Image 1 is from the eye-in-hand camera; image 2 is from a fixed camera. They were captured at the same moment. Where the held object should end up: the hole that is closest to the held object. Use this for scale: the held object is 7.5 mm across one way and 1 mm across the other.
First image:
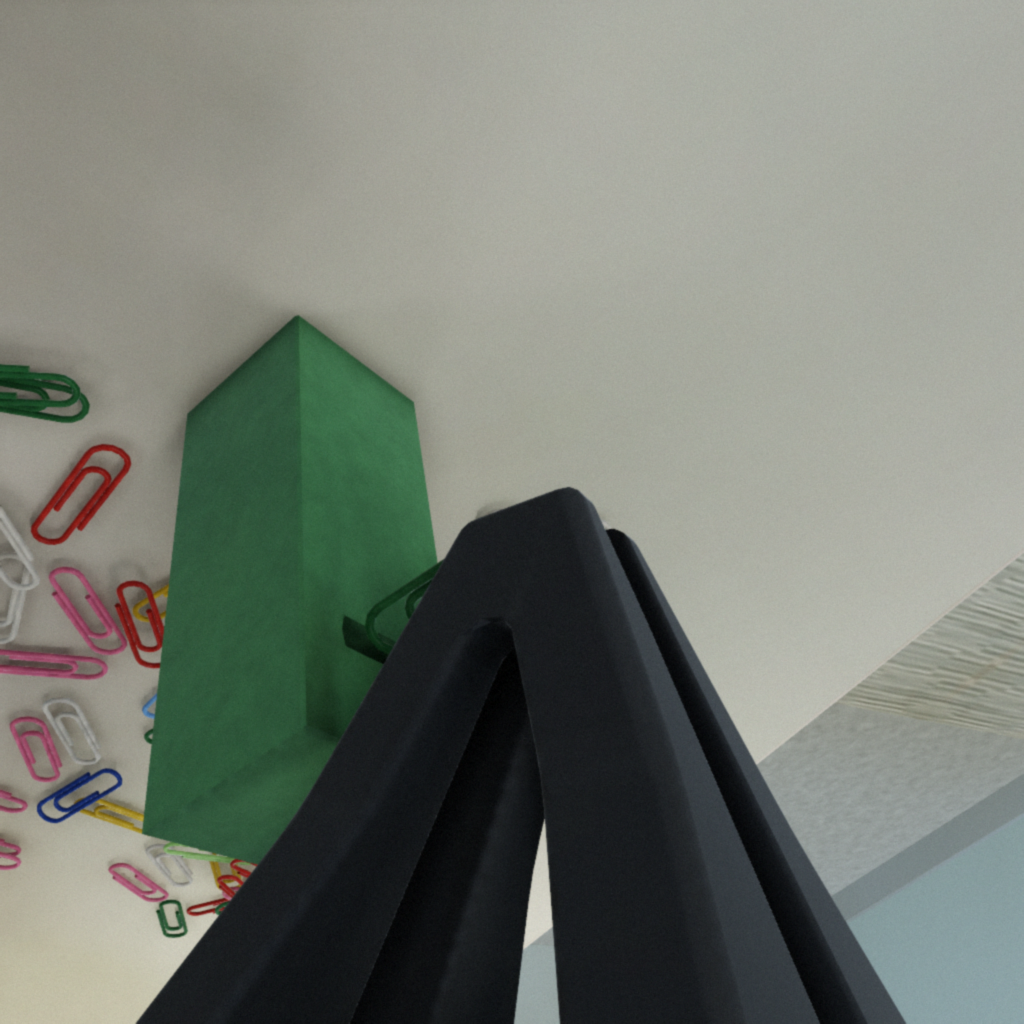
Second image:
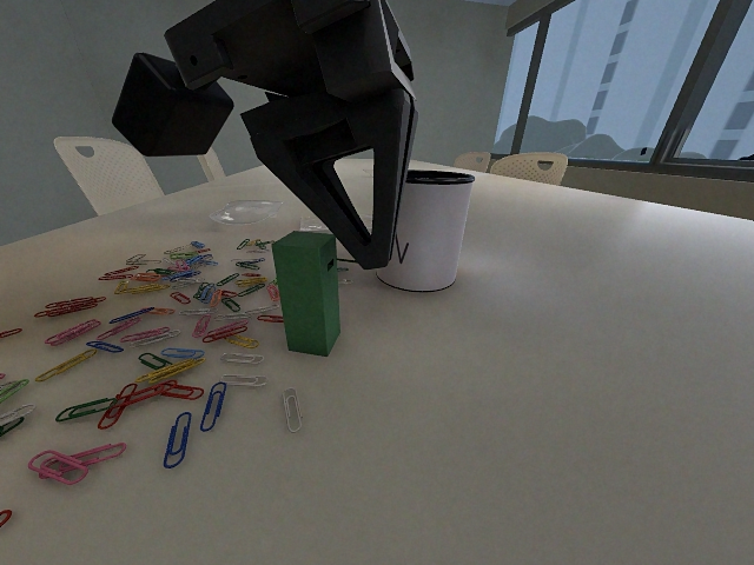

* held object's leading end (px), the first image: (373,643)
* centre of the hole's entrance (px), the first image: (376,646)
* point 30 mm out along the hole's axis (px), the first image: (573,512)
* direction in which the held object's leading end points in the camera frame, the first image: [-0.78, 0.52, 0.34]
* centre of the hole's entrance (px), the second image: (330,264)
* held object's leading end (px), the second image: (336,259)
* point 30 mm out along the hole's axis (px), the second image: (381,270)
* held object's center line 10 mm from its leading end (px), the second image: (352,261)
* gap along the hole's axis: 3 mm
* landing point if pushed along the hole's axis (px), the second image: (332,258)
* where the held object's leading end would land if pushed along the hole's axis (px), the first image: (357,653)
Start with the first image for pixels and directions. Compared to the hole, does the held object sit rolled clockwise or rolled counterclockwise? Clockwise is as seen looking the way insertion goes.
clockwise
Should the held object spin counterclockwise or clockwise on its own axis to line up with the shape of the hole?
counterclockwise
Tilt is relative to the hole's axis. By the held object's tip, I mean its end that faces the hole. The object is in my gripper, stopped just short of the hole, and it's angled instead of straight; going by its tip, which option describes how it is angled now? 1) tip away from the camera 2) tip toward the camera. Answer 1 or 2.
2
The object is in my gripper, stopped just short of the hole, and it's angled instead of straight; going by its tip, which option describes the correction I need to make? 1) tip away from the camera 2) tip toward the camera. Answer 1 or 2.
1
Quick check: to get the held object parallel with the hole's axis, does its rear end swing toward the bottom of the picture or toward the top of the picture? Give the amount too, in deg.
up, 1 deg
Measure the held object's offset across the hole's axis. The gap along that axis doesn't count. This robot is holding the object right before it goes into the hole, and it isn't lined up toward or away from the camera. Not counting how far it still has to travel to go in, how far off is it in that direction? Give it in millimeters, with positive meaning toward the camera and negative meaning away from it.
+4 mm
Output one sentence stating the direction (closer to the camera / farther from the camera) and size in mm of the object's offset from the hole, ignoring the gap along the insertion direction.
The object is 4 mm closer to the camera.
